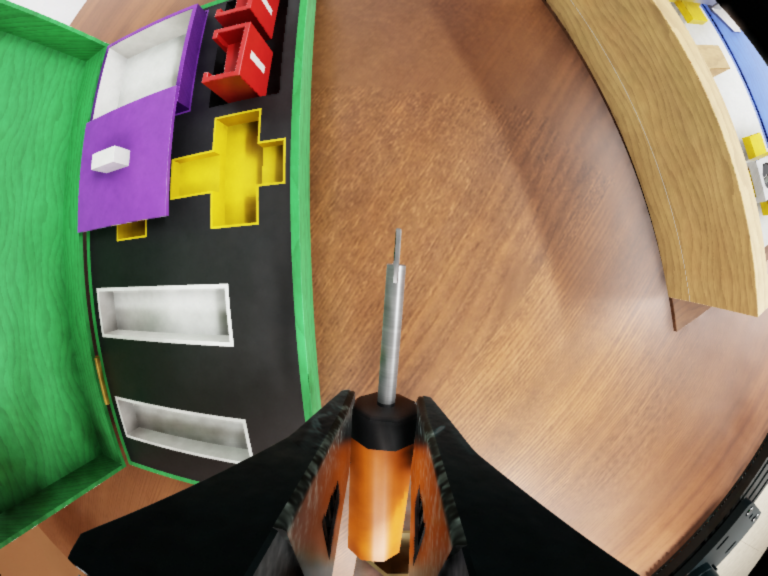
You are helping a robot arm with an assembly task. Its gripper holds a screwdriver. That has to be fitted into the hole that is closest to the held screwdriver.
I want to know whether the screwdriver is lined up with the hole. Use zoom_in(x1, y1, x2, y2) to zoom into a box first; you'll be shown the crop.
zoom_in(270, 386, 460, 576)
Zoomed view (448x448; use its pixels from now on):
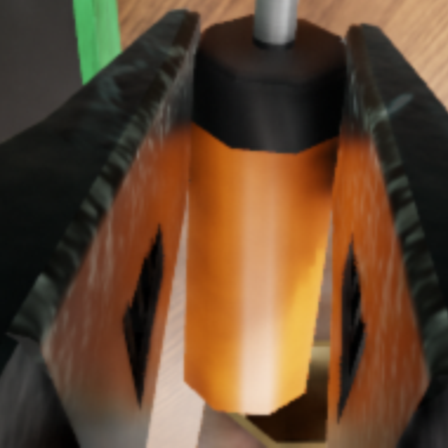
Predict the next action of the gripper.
Tilt the screwdriver's rear end 6 degrees left, pivoting on its leading end. Shift the screwdriver 9.5 mm right and 1.8 mm to the far side. Then guide it straight in.
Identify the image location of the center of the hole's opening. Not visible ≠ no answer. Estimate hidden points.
(307, 392)
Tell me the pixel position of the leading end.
(245, 374)
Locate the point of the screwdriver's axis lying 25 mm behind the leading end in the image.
(255, 262)
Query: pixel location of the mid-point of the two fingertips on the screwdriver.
(272, 53)
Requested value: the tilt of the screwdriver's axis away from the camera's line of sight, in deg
41
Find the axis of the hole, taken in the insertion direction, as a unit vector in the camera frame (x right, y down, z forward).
[0.03, 0.99, 0.11]
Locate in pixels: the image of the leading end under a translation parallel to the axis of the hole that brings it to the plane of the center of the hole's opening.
(247, 402)
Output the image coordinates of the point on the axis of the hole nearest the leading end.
(307, 364)
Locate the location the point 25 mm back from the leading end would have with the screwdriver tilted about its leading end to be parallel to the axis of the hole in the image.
(237, 263)
